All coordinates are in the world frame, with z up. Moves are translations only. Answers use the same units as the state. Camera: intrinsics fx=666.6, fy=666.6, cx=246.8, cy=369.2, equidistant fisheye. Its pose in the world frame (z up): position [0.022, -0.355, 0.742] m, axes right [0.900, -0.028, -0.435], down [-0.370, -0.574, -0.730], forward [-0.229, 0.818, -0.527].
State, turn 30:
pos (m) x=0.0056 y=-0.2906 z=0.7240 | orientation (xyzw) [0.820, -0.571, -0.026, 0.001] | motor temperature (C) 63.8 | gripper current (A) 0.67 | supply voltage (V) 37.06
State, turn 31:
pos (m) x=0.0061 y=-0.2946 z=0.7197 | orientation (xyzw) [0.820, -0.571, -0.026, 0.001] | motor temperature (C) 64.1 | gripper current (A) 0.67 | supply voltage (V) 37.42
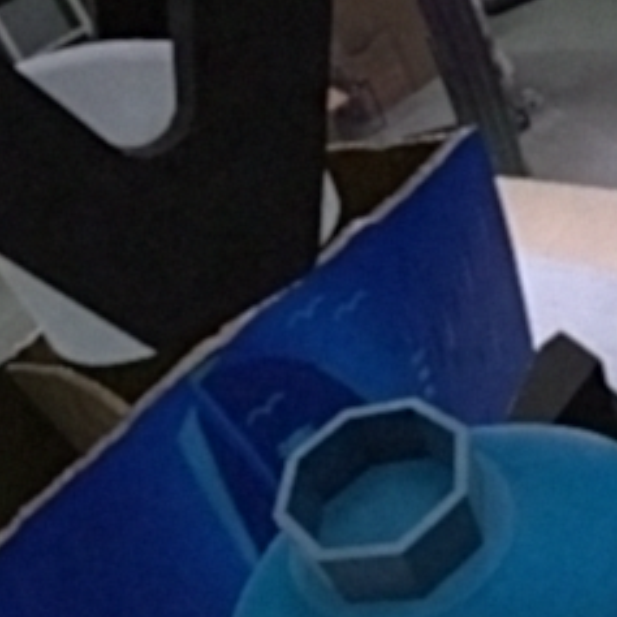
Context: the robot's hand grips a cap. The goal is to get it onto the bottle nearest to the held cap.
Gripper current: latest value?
0.67 A
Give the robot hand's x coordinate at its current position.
0.0061 m
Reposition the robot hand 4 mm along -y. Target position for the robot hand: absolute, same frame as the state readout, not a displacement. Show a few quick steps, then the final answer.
Now at x=0.0061 y=-0.2946 z=0.7197
Move by x=0.0000 y=-0.0040 z=0.0000
x: 0.0061 + 0.0000 = 0.0061
y: -0.2946 - 0.0040 = -0.2986
z: 0.7197 + 0.0000 = 0.7197
Answer: x=0.0061 y=-0.2986 z=0.7197
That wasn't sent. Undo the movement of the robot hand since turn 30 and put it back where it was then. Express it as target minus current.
x=-0.0005 y=0.0040 z=0.0043
